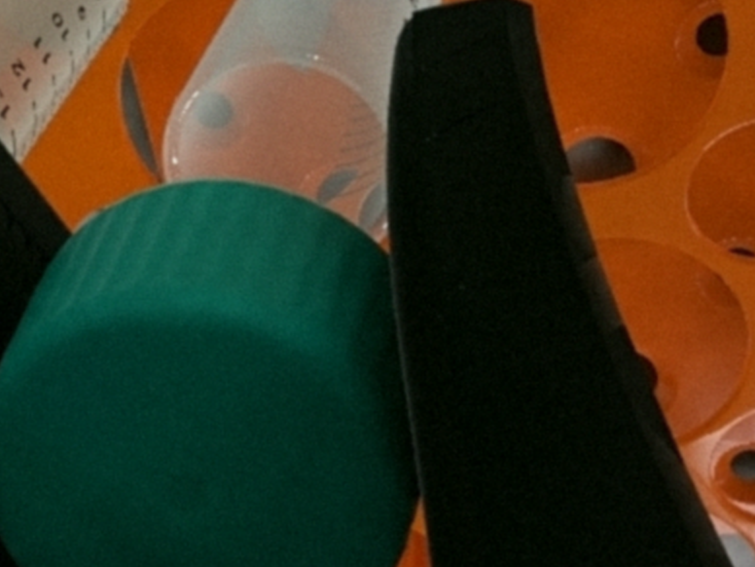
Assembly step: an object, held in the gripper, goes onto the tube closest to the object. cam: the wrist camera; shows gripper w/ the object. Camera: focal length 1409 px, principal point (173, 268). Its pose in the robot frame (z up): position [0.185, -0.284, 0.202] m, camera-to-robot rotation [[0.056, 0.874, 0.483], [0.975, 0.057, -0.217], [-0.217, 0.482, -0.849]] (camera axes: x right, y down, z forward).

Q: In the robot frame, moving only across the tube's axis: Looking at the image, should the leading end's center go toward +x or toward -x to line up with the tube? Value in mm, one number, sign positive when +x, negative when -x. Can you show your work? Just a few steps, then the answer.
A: Move to the right ≈ -0.9 mm, along [0.31, 0.95, 0.00]
Move further from the camera ≈ 0.0 mm, along [0.95, -0.31, 0.00]
x: -0.9 × 0.31 + 0.0 × 0.95 = -0.3 mm
=> -0.3
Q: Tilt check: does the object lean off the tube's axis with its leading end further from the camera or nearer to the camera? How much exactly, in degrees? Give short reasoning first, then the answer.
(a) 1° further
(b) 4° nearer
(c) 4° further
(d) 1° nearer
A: If it were straight, the object would be seen about 35° from end-on
It's seen about 31° from end-on
Its back end leans 35 - 31 = 4° nearer to the camera, so its leading end points further from the camera
=> c
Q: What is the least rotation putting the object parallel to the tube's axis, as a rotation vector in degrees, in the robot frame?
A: [1, 4, 0]
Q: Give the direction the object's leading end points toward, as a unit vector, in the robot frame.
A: [0.07, -0.01, -1.00]
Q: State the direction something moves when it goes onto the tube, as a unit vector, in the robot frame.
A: [0.00, 0.00, -1.00]
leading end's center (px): (229, 371)
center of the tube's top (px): (283, 166)
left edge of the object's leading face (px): (34, 301)
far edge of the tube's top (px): (248, 268)
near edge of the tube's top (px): (322, 53)
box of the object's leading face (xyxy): [30, 176, 442, 543]
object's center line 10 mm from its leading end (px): (191, 479)
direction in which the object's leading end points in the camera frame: [0.21, -0.43, 0.88]
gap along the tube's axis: 24.2 mm
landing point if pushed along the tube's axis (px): (297, 170)
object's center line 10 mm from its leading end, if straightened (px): (189, 491)
